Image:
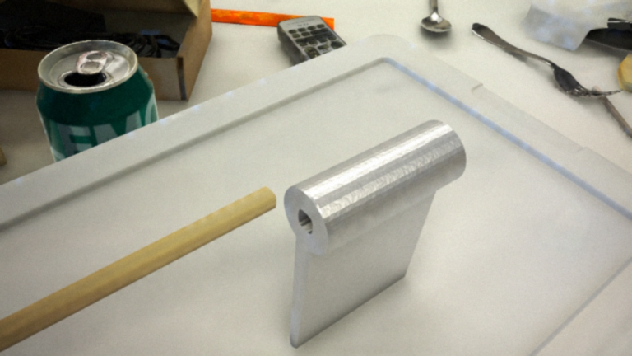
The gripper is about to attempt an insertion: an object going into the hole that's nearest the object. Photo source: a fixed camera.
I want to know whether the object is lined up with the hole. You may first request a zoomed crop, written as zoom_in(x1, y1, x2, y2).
zoom_in(170, 100, 340, 270)
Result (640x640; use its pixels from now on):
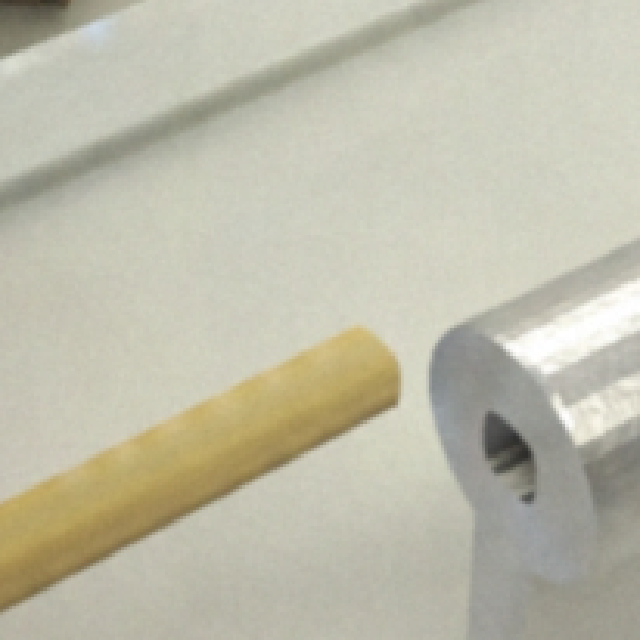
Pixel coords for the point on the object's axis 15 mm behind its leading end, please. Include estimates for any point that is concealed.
(183, 464)
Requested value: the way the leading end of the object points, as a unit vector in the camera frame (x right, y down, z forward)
[0.76, -0.40, 0.51]
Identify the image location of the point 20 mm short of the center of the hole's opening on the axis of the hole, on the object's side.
(253, 591)
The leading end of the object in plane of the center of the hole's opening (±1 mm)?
no
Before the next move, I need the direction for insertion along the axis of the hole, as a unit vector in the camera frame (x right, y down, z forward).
[0.79, -0.38, 0.48]
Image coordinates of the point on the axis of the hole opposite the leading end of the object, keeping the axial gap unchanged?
(435, 496)
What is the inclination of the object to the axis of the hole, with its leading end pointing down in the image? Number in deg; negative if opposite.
-1
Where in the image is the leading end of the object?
(378, 364)
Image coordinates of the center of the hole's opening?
(509, 457)
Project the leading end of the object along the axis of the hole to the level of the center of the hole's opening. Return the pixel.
(454, 328)
